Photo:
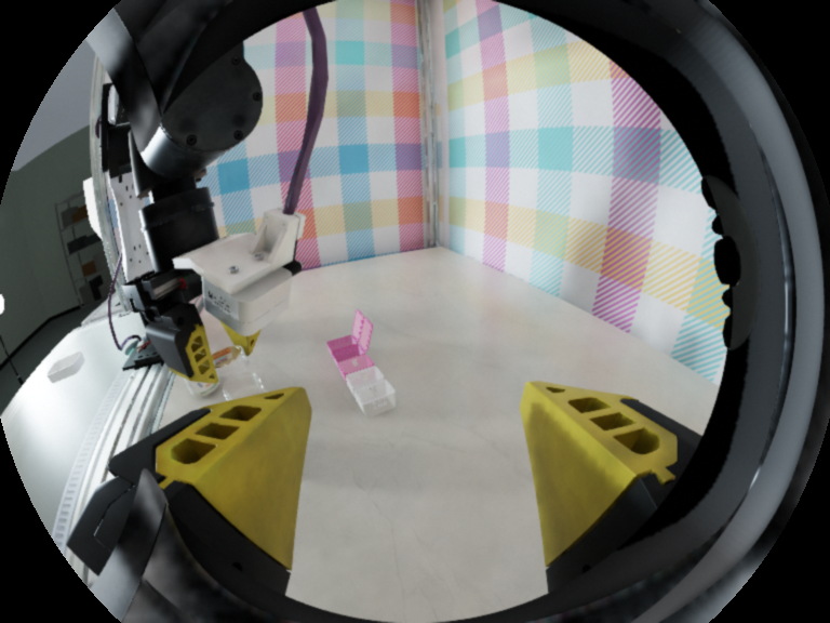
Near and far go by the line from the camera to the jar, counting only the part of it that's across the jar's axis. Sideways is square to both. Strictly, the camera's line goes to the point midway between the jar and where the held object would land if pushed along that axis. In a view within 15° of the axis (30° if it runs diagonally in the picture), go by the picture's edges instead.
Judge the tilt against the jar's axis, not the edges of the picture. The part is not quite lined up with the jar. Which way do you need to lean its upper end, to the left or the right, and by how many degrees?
To the right, 2°

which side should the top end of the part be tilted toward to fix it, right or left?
right

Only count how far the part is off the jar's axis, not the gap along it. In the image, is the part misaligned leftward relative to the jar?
Yes

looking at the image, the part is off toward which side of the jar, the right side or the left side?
the left side

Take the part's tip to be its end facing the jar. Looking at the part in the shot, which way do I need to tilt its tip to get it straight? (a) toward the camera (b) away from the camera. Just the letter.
b

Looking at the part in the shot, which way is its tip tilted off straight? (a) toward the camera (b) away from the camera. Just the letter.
a

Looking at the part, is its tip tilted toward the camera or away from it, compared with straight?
toward

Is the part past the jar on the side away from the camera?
Yes
